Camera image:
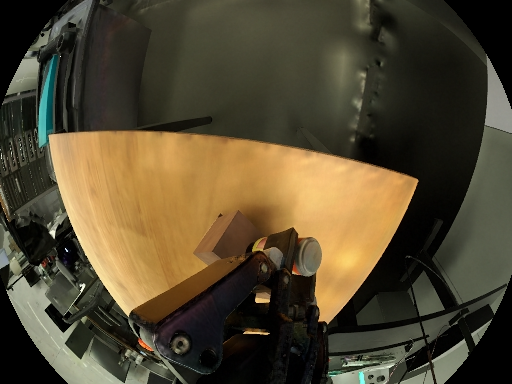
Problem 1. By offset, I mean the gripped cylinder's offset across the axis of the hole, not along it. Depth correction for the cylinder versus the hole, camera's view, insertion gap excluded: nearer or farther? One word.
nearer
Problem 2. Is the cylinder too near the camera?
No
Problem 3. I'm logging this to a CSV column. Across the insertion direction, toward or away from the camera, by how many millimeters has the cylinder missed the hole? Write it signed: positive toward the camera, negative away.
-4.2
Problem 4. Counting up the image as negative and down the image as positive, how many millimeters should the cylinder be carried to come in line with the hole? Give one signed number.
+3.5 mm
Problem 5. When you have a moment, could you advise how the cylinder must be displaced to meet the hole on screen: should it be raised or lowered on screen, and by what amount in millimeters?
Lowered, 3.5 mm
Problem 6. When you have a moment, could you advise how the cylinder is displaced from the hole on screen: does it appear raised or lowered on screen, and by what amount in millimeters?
Raised, 3.5 mm
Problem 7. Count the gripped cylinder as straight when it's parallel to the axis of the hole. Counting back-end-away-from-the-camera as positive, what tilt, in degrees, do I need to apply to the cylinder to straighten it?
4 degrees
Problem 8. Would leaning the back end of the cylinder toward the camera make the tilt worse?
Yes
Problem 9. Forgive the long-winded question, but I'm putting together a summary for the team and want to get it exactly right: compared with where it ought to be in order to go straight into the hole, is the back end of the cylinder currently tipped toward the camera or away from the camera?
Toward
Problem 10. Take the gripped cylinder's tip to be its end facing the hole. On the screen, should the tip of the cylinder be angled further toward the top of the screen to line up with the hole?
No
